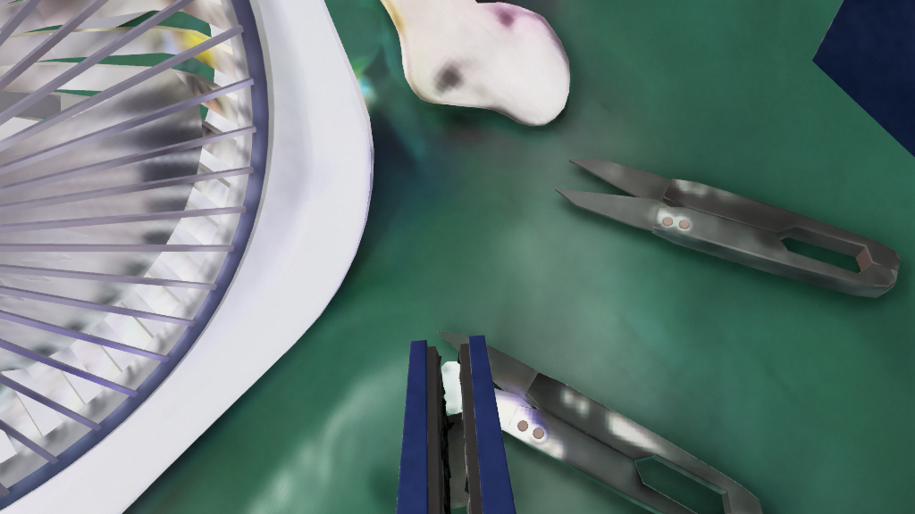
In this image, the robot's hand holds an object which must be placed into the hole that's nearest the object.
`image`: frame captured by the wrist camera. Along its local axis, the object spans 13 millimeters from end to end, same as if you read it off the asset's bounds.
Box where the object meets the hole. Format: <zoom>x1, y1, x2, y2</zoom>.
<zoom>390, 330, 500, 440</zoom>
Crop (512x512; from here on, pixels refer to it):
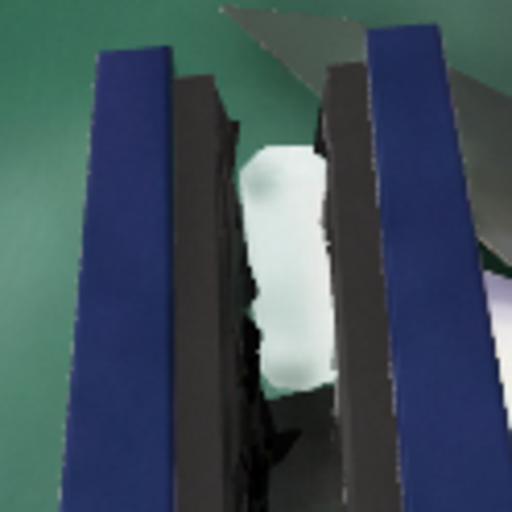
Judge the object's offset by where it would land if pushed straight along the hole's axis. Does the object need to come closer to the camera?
No.
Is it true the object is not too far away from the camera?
Yes
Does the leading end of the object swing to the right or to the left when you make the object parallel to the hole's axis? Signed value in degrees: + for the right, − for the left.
+7.4
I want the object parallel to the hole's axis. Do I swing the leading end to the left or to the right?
Right
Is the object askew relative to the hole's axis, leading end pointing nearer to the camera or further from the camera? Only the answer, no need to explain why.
Nearer
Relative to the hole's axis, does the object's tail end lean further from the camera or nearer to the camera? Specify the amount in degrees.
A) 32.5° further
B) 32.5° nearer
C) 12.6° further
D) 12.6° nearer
C
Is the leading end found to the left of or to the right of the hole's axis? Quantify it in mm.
4.1 mm right
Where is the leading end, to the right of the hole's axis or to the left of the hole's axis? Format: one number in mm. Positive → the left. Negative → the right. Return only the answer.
-4.1
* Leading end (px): [311, 381]
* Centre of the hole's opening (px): [250, 460]
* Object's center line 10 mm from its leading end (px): [293, 206]
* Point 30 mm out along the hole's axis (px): [134, 14]
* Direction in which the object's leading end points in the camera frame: [0.09, 0.96, 0.27]
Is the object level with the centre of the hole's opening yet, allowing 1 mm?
No
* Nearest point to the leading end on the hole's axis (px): [226, 366]
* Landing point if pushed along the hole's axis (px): [334, 476]
